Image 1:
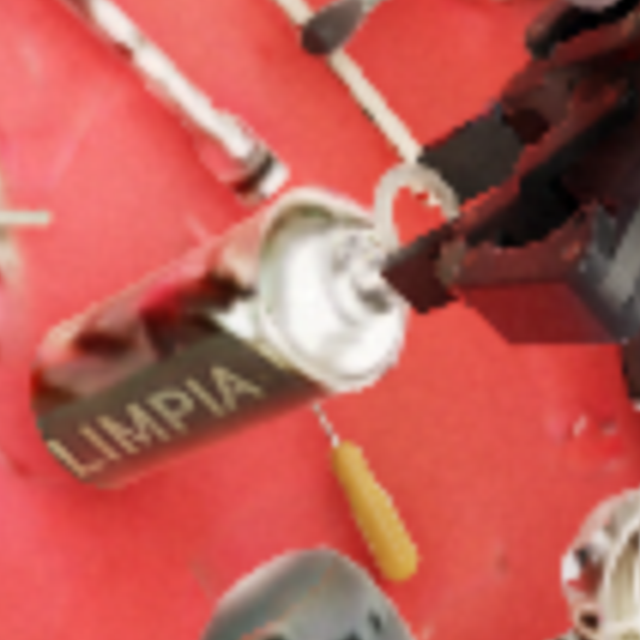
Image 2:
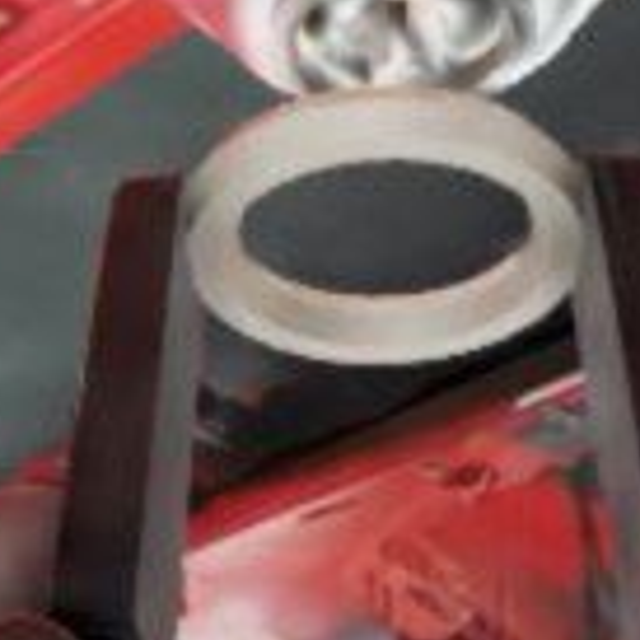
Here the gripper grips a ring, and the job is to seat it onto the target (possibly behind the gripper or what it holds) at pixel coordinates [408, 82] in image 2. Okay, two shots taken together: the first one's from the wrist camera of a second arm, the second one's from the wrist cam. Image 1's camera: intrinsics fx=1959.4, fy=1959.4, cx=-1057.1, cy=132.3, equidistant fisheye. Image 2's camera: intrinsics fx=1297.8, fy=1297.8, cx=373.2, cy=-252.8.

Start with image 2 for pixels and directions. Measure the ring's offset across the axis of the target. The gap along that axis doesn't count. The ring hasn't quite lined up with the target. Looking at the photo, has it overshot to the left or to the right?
It has overshot to the left.
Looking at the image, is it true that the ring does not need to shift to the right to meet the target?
No
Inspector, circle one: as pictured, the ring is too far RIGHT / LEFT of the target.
Left
